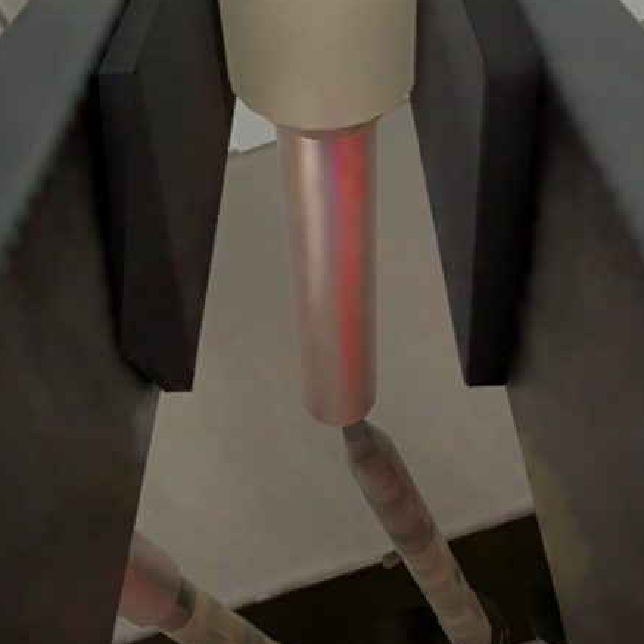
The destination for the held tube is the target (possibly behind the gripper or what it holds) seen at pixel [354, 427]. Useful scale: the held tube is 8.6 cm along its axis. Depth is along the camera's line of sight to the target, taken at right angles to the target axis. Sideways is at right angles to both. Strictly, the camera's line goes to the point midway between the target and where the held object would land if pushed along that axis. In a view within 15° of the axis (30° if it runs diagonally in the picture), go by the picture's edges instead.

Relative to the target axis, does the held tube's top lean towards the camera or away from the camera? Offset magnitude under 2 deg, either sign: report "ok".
ok

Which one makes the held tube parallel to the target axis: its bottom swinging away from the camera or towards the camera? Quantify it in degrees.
0 deg

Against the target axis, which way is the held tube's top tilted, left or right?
right

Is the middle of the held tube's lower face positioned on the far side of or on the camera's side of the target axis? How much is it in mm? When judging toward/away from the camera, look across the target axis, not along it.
far side, 3.9 mm

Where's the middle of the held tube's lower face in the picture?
(338, 389)

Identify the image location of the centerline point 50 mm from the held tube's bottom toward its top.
(328, 166)

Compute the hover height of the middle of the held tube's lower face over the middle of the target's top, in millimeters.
5.6 mm

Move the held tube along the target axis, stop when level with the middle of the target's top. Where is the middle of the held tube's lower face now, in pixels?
(347, 404)
